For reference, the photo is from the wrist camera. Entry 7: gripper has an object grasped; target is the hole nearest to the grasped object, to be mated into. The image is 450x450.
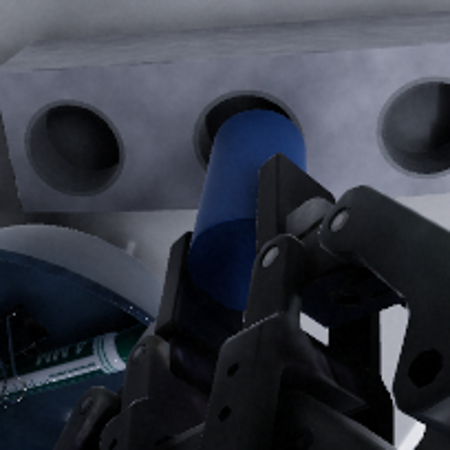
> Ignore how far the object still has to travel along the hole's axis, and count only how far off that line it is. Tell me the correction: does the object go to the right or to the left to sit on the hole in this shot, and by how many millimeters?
To the left, 4 millimeters
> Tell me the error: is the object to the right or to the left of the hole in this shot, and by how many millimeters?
To the right, 4 millimeters
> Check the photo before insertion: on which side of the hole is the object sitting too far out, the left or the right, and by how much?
The right, 4 mm
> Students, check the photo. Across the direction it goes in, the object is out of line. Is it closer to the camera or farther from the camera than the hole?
Farther
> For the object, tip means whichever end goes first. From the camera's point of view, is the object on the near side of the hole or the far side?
The far side.
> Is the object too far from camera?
Yes
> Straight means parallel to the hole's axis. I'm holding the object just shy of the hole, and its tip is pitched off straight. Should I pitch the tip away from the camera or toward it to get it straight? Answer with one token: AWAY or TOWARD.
AWAY
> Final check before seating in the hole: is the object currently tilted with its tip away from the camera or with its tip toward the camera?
It is tilted with its tip 5° toward the camera.
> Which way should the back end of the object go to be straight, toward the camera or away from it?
Toward the camera, by 5°.
